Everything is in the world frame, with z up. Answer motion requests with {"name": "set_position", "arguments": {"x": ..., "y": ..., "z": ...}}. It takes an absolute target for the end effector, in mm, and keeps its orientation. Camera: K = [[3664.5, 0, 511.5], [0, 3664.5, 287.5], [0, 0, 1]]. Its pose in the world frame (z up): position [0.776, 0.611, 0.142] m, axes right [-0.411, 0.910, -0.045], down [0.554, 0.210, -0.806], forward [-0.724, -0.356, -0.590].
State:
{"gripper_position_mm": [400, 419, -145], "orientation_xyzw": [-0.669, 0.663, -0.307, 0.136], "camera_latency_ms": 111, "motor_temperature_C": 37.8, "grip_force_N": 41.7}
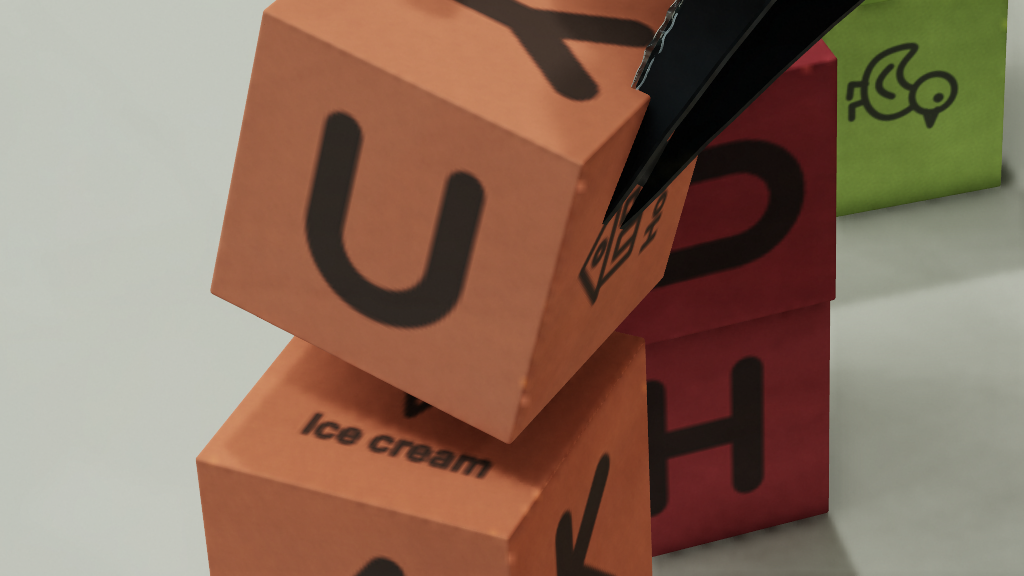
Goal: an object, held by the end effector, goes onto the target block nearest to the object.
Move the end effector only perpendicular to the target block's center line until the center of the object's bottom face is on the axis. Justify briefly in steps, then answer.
Now at [400, 419, -145]
Move by [9, 1, 0]
x: 400 + 9 = 409
y: 419 + 1 = 420
z: -145 + 0 = -145
So: {"name": "set_position", "arguments": {"x": 409, "y": 420, "z": -145}}
